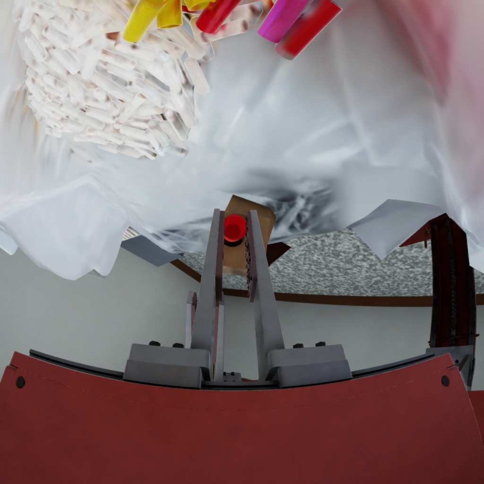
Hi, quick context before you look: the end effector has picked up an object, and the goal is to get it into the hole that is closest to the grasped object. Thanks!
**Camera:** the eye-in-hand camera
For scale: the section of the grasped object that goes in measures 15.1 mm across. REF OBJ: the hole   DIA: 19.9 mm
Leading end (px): (232, 232)
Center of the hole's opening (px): (232, 234)
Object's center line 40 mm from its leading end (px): (234, 227)
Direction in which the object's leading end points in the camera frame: [-0.08, 0.03, 1.00]
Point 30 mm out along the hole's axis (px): (234, 222)
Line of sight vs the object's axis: 4°
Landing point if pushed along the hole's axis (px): (231, 233)
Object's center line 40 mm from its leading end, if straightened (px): (234, 214)
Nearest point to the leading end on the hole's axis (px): (232, 233)

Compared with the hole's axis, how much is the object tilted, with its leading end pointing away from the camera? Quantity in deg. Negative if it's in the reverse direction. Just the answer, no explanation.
12

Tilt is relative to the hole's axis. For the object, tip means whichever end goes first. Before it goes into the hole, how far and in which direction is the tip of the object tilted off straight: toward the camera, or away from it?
12° away from the camera
